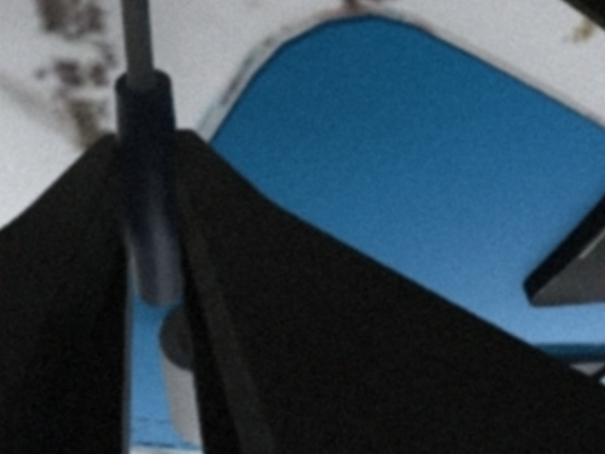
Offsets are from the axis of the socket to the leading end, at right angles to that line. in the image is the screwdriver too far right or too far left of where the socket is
too far left
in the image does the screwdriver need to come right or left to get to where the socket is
right
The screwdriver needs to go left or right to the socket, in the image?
Right
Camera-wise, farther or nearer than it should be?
Farther
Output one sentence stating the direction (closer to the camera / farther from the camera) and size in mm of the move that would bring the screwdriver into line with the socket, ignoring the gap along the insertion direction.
Move it 3.9 mm closer to the camera.
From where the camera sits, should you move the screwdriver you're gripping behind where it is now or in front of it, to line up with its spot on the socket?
In front
